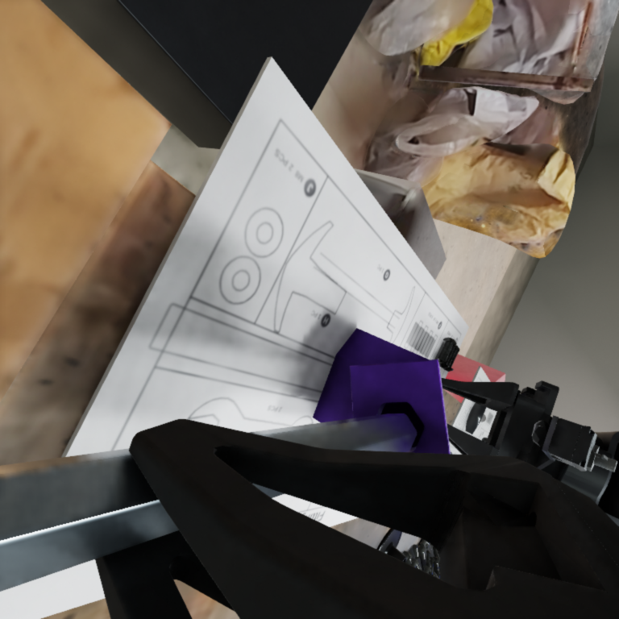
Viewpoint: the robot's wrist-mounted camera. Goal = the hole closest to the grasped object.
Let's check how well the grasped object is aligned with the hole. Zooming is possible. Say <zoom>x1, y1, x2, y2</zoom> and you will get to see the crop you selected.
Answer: <zoom>330, 360, 480, 510</zoom>
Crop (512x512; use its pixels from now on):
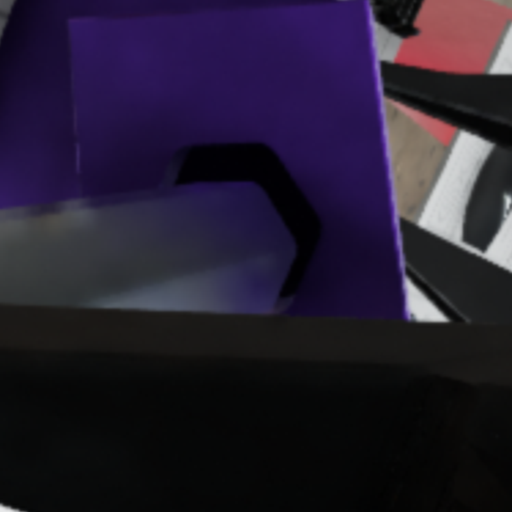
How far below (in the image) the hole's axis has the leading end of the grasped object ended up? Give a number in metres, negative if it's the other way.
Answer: 0.002
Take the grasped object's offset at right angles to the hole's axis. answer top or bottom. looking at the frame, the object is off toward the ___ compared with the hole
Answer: bottom
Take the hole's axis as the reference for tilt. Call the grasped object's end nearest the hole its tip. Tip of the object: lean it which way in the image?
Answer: Left
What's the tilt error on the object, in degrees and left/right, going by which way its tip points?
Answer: 18° right
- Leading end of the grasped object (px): [233, 245]
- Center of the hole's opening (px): [230, 227]
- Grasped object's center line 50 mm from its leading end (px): [27, 292]
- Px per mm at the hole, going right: 7.5
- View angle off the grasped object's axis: 26°
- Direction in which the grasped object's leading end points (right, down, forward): [0.61, 0.16, 0.78]
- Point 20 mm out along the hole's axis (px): [210, 243]
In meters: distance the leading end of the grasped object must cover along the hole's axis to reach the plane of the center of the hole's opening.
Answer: Can't tell exactly when looking along the axis: roughly 0.000 to 0.020 m. A look from the side would settle it.
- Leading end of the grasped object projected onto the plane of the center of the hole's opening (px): [235, 242]
